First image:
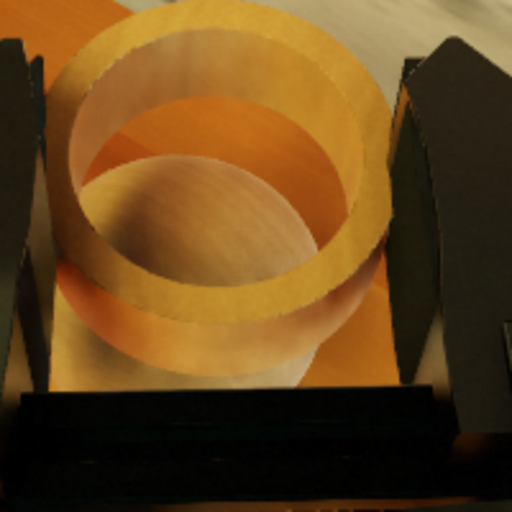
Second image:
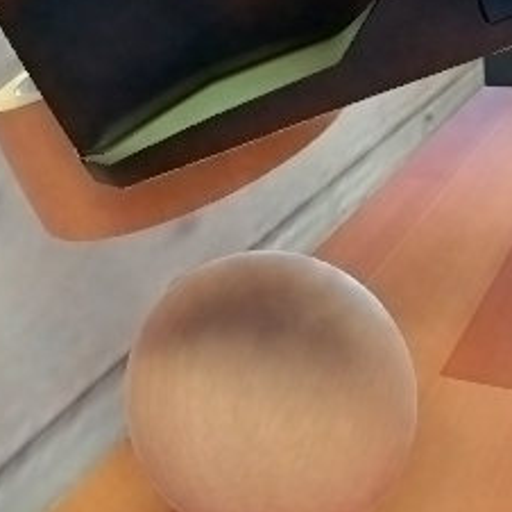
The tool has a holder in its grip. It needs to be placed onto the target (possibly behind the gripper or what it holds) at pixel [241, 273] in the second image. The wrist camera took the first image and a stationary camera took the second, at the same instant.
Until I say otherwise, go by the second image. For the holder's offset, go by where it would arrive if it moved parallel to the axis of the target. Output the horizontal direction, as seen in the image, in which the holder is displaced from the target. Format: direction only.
left

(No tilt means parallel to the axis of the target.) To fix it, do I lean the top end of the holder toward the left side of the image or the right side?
Right side

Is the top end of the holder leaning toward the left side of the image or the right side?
Left side

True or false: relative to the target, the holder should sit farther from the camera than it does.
False
